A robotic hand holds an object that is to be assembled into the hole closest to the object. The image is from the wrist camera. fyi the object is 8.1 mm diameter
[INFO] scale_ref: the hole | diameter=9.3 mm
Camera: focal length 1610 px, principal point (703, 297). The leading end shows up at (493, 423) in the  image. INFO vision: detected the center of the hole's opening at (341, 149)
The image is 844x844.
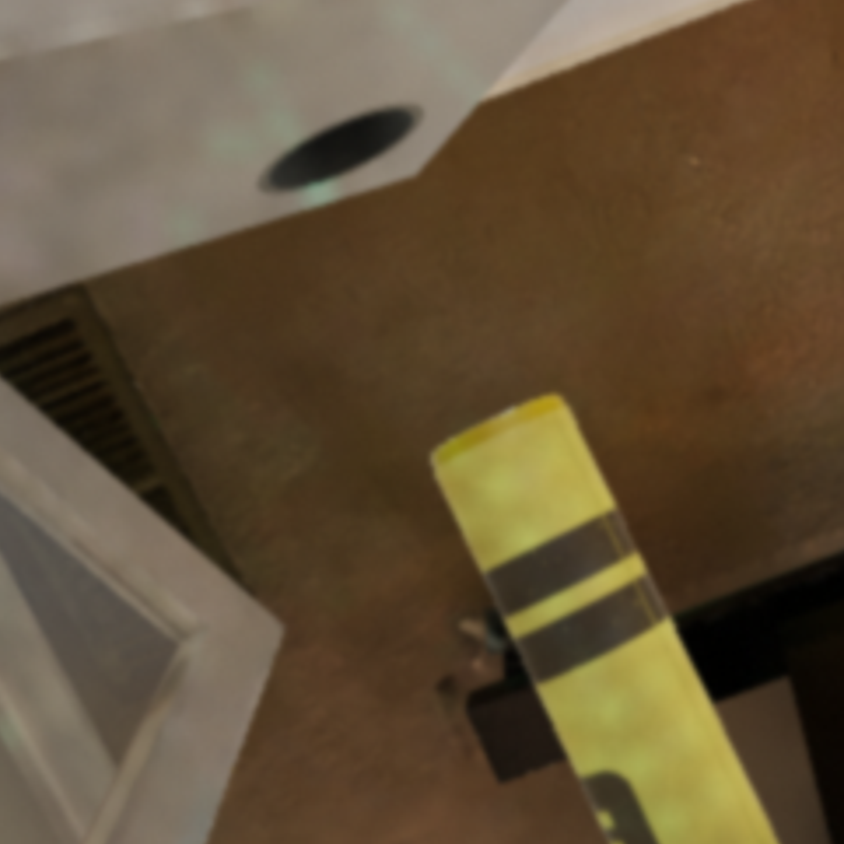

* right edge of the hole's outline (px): (413, 115)
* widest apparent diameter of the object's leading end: 148 px
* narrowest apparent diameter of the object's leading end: 12 px
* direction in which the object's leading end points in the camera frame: [-0.44, -0.89, 0.10]
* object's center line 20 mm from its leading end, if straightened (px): (660, 750)
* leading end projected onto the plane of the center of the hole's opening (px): (342, 126)
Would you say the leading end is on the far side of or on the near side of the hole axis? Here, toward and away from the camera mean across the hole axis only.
near side
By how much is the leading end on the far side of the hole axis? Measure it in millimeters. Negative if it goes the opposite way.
-4.0
